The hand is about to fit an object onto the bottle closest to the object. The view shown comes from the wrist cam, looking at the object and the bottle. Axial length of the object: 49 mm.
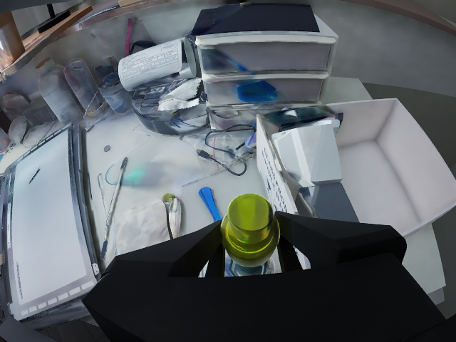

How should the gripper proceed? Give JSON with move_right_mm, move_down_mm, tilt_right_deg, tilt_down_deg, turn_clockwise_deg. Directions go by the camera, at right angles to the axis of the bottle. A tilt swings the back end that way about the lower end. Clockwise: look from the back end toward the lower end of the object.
{"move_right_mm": -1.1, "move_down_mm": 11.2, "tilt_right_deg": 0, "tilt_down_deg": -2, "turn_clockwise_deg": 0}

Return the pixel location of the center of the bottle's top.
[248, 266]

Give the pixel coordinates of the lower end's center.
[249, 242]

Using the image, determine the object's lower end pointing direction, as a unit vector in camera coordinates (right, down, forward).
[0.08, 0.52, 0.85]

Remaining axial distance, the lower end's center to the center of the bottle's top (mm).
Can't tell exactly when looking along the axis: about 5 to 20 mm. A look from the side would help.

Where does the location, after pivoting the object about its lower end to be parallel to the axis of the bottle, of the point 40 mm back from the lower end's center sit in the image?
[250, 216]

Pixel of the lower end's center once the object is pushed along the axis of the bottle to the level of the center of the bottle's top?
[249, 248]
